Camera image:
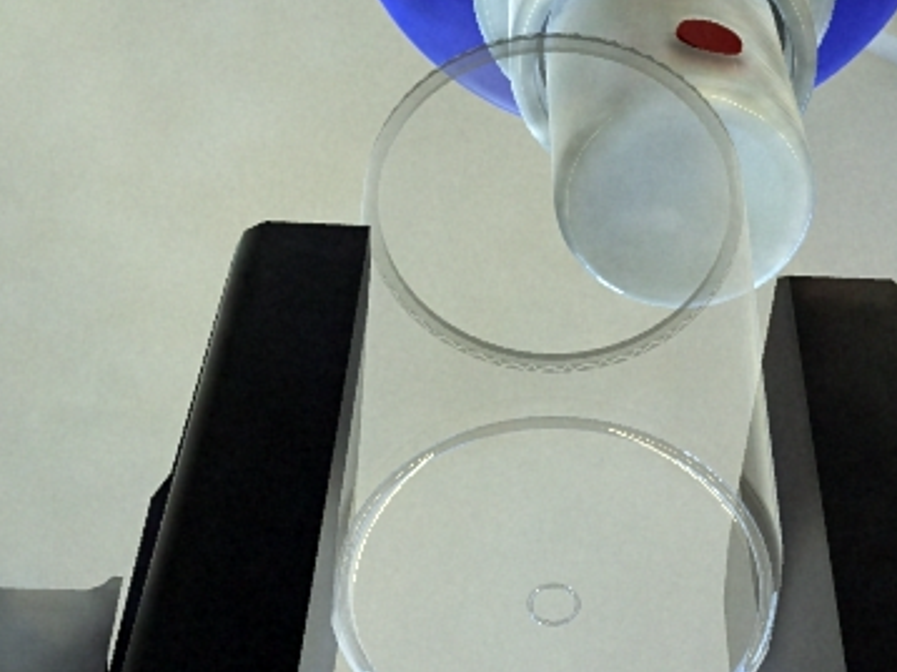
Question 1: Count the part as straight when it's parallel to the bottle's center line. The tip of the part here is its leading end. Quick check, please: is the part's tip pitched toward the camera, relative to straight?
No
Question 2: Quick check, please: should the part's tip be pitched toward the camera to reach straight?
Yes
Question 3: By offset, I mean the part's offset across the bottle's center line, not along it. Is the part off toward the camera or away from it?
toward
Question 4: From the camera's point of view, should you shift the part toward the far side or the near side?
The far side
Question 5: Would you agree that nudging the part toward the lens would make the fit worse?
Yes
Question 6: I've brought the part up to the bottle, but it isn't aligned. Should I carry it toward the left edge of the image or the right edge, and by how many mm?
The right edge, 8 mm
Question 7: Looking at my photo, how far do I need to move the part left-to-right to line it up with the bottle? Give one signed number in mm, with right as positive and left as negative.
+8 mm
